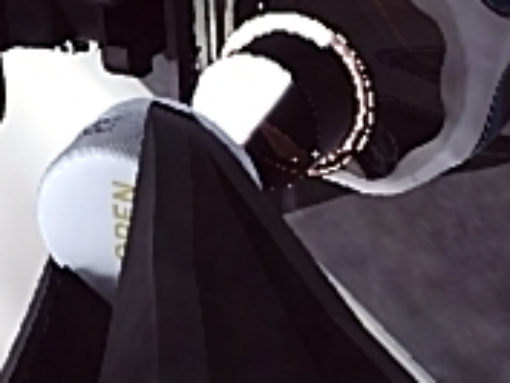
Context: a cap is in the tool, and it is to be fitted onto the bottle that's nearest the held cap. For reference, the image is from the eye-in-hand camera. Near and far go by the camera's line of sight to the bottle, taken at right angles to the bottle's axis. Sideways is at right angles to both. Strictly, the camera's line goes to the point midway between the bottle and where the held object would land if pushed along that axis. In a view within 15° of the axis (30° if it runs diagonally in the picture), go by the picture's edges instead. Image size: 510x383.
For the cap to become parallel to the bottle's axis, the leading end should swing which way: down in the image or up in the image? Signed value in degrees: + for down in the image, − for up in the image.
10.0
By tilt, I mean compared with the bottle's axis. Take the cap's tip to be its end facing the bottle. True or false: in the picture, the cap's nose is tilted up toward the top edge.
True
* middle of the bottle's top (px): [253, 123]
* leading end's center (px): [171, 185]
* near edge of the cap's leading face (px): [236, 138]
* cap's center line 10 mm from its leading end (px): [141, 221]
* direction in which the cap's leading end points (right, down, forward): [0.42, -0.50, 0.76]
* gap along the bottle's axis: 25.2 mm
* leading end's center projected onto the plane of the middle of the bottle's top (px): [254, 125]
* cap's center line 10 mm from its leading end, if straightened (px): [132, 213]
